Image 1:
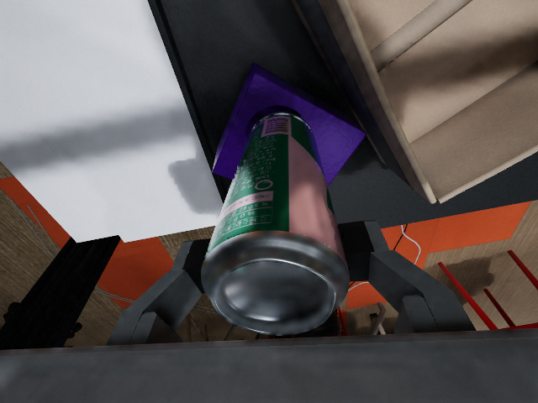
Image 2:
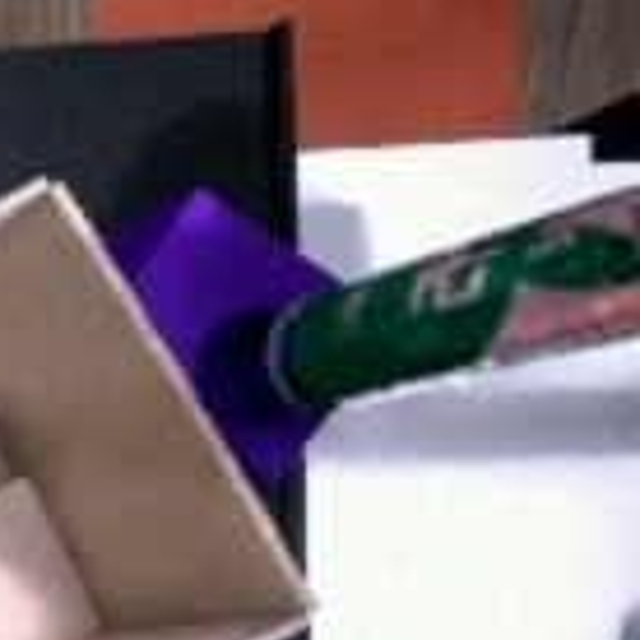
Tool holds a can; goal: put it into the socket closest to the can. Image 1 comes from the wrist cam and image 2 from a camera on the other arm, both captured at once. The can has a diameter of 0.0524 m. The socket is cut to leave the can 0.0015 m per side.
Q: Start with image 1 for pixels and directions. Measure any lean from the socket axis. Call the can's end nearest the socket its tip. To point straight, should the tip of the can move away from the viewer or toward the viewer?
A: toward

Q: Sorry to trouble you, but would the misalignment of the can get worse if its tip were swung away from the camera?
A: Yes

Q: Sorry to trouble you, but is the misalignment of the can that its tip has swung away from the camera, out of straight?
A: Yes

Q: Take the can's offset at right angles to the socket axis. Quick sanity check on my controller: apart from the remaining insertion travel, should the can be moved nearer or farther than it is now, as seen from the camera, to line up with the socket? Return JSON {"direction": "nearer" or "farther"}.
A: {"direction": "farther"}

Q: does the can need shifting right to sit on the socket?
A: no

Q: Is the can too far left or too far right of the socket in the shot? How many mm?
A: Right, 2.0 mm

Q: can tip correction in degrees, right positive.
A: -7

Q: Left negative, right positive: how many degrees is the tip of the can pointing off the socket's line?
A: 7°
